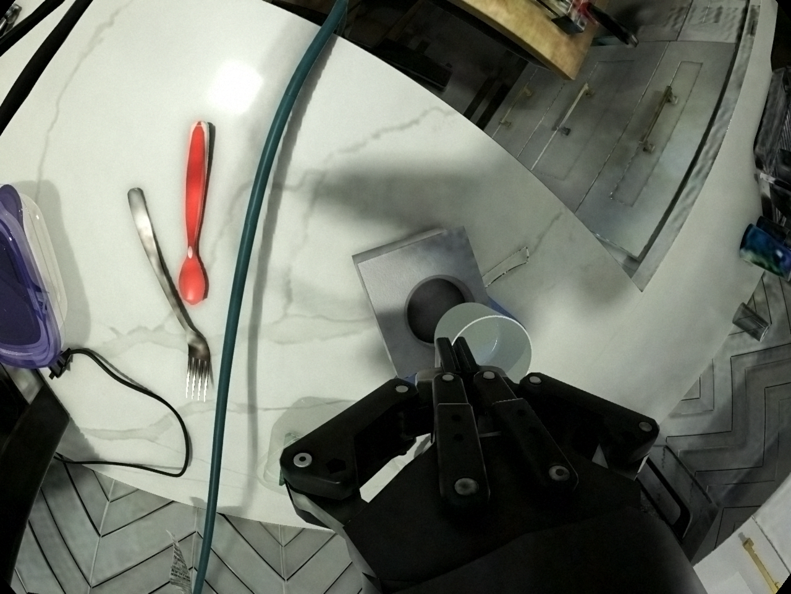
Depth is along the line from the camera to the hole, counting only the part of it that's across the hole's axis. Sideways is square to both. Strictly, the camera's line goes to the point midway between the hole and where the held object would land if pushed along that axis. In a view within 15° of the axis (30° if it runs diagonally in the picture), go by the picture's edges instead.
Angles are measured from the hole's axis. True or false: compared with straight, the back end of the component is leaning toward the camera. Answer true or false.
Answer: true
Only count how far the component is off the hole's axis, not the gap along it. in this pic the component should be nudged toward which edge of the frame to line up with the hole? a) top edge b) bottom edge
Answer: a
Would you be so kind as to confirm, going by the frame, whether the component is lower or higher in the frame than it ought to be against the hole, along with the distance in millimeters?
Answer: Lower, 8 mm
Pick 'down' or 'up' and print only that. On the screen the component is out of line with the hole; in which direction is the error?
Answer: down
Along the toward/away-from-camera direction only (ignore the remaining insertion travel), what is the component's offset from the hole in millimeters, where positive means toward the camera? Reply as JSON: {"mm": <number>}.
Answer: {"mm": -18}
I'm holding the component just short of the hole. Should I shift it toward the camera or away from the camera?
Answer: I should shift it toward the camera.
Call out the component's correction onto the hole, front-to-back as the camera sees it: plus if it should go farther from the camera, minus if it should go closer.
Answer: -18 mm
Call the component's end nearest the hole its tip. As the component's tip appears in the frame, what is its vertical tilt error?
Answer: Tip tilted up
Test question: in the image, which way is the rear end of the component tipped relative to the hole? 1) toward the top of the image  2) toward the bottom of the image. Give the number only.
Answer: 2
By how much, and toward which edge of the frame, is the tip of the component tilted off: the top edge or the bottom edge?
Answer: 8° toward the top edge
